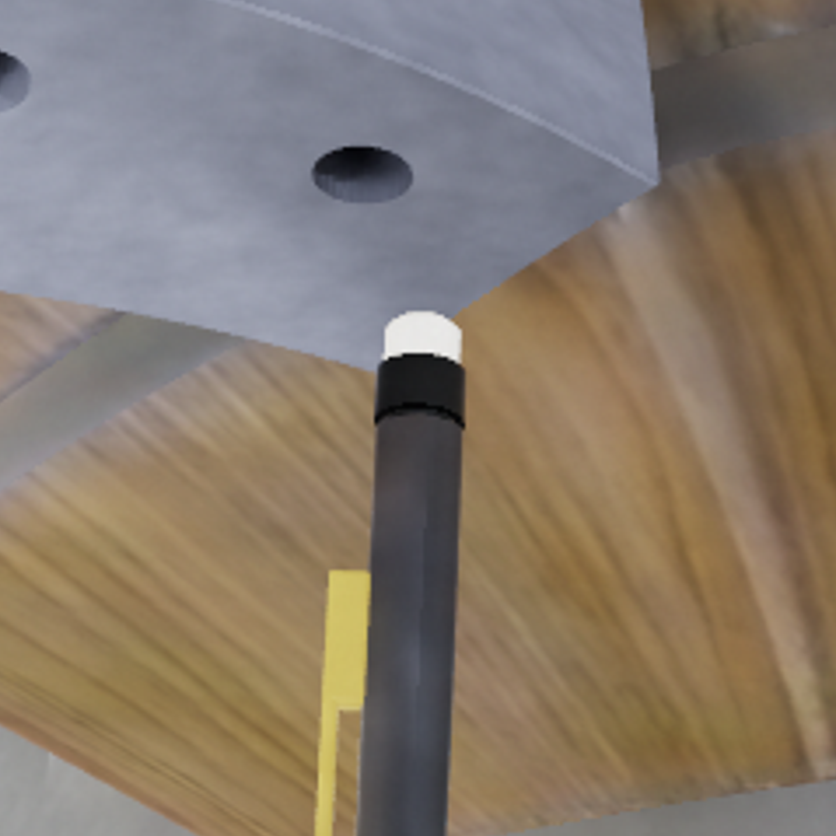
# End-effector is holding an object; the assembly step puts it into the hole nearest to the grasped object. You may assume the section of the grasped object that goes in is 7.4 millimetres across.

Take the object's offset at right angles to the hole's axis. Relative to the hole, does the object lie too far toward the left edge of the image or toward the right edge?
It lies too far toward the right edge.
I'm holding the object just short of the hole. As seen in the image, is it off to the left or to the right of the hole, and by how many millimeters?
To the right, 6.0 mm
